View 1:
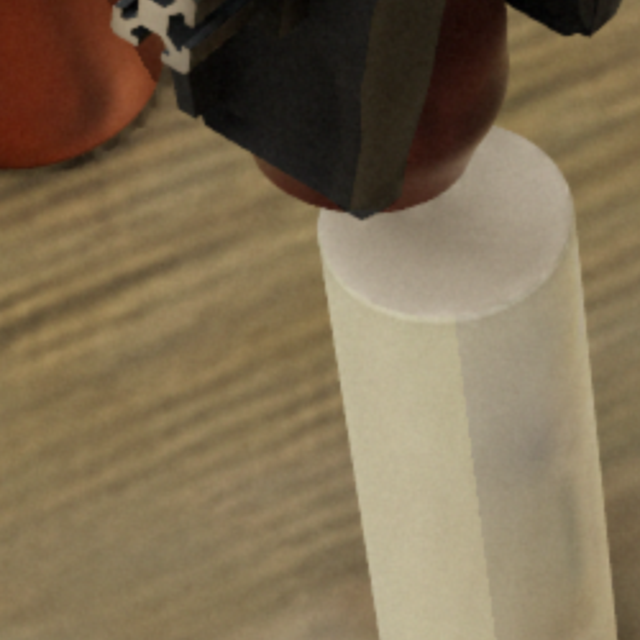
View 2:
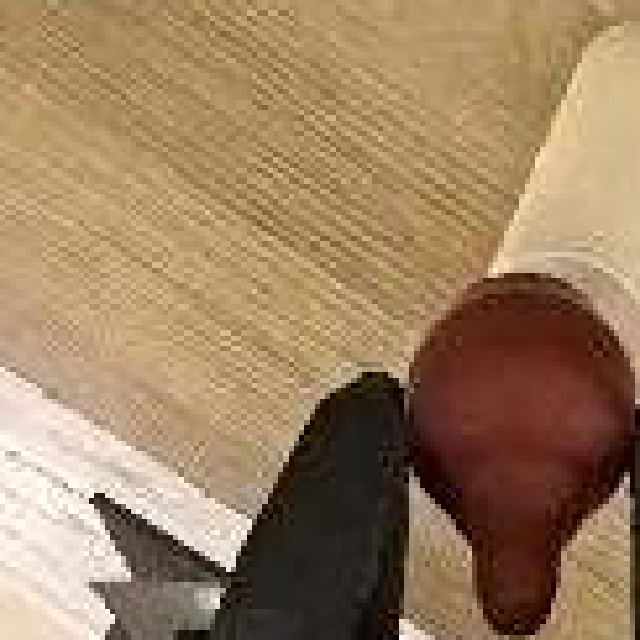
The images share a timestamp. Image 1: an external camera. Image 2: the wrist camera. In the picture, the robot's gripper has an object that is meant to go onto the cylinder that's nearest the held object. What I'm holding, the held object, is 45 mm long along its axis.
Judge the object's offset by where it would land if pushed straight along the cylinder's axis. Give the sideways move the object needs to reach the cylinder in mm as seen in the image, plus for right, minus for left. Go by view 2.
+5.6 mm
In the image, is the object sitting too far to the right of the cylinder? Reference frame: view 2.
No
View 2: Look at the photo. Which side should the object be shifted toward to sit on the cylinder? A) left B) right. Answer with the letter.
B
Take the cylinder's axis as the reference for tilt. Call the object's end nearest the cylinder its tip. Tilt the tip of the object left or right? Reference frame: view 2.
Right
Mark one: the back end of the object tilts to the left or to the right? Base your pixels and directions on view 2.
right
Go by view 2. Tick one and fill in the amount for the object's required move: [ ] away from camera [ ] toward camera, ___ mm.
Away from camera, 6.7 mm
